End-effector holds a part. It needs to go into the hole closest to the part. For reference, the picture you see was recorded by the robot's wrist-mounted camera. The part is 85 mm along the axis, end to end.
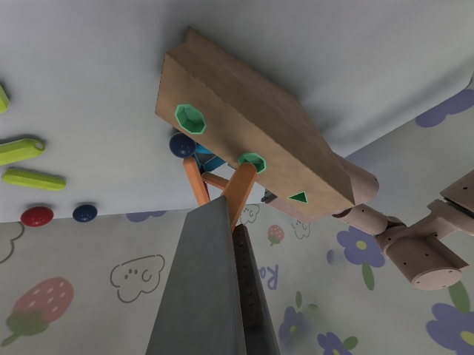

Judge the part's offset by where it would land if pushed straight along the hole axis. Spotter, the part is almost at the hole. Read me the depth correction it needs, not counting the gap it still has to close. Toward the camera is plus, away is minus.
+2 mm

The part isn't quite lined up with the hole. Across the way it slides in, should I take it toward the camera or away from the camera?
toward

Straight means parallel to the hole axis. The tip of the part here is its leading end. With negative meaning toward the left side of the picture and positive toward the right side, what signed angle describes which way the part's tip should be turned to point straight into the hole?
-6°

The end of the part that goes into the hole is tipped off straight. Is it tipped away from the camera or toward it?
away

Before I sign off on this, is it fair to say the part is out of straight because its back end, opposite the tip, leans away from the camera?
No
